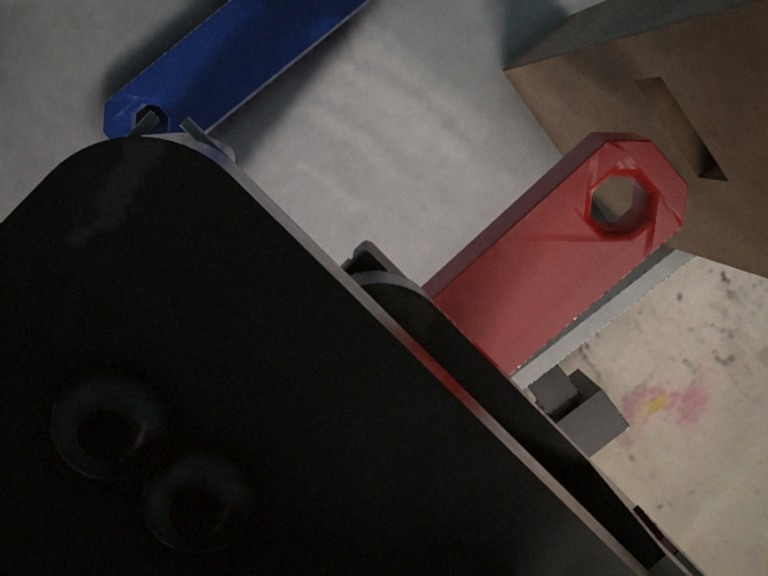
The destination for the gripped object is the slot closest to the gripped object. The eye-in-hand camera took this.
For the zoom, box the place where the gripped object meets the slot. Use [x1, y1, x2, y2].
[338, 0, 768, 430]
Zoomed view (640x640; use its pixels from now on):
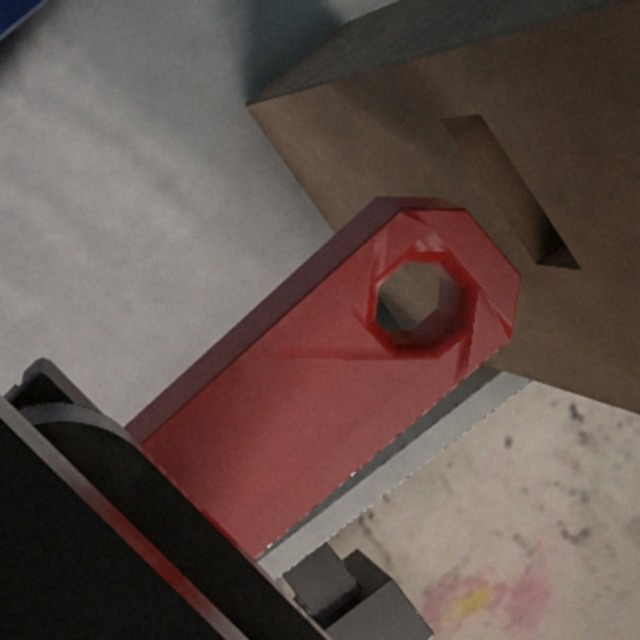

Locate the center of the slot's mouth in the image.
(509, 193)

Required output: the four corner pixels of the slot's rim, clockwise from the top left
(439, 119), (480, 113), (582, 270), (536, 264)

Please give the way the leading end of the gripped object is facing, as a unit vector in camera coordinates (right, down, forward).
[0.72, -0.67, -0.19]

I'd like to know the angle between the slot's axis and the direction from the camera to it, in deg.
69.6

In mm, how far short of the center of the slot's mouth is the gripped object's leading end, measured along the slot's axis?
7.6 mm

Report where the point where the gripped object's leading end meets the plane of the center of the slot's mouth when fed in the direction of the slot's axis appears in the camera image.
(534, 192)

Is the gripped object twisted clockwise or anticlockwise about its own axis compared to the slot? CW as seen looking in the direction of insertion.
clockwise

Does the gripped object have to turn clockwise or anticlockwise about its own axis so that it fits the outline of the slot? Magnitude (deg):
3.5° anticlockwise

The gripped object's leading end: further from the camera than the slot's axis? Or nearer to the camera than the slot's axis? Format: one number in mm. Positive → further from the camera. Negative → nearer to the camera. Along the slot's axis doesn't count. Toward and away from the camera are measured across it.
-5.7

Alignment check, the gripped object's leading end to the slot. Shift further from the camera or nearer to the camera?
further

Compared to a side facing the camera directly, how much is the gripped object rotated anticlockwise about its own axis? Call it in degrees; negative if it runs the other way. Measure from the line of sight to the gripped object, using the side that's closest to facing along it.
-22.1

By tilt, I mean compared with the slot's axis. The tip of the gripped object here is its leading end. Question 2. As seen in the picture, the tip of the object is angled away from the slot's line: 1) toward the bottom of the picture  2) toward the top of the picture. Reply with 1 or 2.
2

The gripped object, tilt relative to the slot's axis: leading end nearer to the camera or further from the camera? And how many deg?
8.9° nearer

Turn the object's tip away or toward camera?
away
